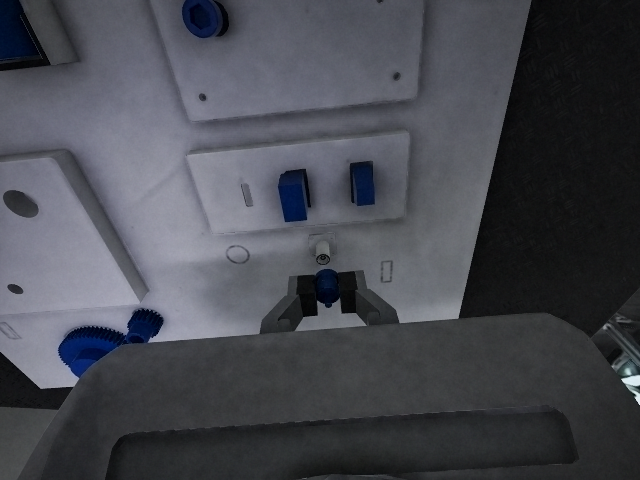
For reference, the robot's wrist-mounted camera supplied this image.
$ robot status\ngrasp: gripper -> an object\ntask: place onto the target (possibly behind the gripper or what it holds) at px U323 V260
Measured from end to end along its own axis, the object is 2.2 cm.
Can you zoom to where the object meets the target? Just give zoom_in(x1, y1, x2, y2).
zoom_in(270, 210, 370, 310)
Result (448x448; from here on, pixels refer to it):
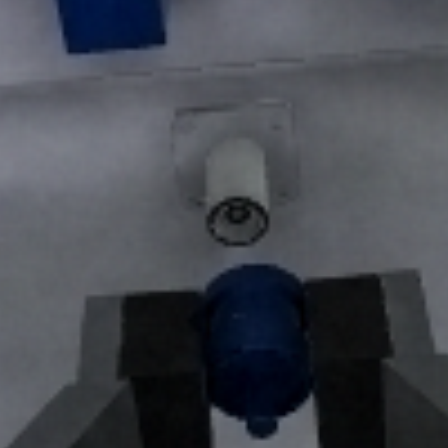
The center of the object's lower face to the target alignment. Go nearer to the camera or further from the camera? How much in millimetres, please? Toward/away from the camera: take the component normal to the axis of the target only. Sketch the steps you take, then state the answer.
Leading end at [254, 303], target at [238, 224]
Gap along the axis ≈ 11.5 mm
Pushed straight on, it lands at [252, 248]
Its miss has a component of 24.7 px further from the camera
Scale that way ≈ 5.69 px/mm
Offset = 24.7 / 5.69 = 4.3 mm
Answer: nearer, 4.3 mm
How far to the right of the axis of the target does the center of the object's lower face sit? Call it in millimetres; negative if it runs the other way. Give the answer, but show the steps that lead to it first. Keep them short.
Leading end at [254, 303], target at [238, 224]
Gap along the axis ≈ 11.5 mm
Pushed straight on, it lands at [252, 248]
Its miss has a component of 13.1 px to the right
Scale that way ≈ 7.26 px/mm
Offset = 13.1 / 7.26 = 1.8 mm
Answer: 1.8
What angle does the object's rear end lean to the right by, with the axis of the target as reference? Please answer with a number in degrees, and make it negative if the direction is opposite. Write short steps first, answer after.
Leading end at [254, 303]
20 mm back along its center line: [261, 416]
If it were straight, that would be at [259, 414]
The difference has a component of 1.6 px to the right
At about 8.34 px/mm, that's 1.6 / 8.34 = 0.2 mm
Its rear end leans asin(0.2 / 20) = 1° that way, so its leading end points to the left
Answer: 1
